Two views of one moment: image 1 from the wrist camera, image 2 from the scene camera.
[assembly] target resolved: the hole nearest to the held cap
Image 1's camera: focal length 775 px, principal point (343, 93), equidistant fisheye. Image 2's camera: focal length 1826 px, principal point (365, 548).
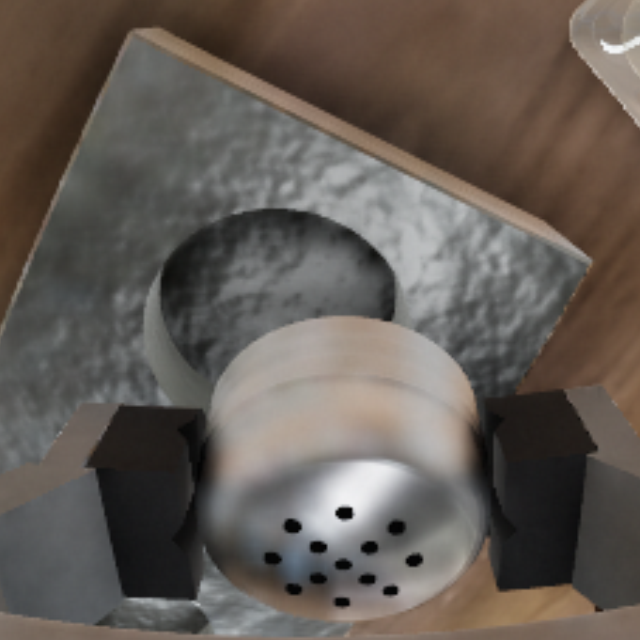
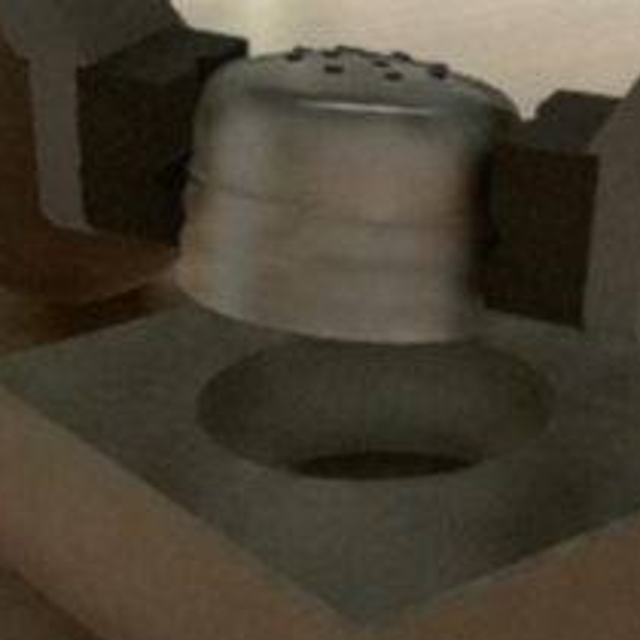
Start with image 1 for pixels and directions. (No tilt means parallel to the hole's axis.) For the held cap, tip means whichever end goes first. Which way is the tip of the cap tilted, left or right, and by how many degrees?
Right, 4.6 degrees
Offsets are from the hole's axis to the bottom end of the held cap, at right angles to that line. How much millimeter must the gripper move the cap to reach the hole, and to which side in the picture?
7 mm to the left
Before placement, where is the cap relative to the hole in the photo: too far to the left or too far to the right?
It's too far to the right.
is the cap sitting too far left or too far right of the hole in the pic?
too far right
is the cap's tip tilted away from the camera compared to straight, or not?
no
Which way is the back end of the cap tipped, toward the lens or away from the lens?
Away from the lens
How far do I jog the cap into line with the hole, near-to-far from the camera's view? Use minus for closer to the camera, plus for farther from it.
-10 mm
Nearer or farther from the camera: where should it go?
nearer
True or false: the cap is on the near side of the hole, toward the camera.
False
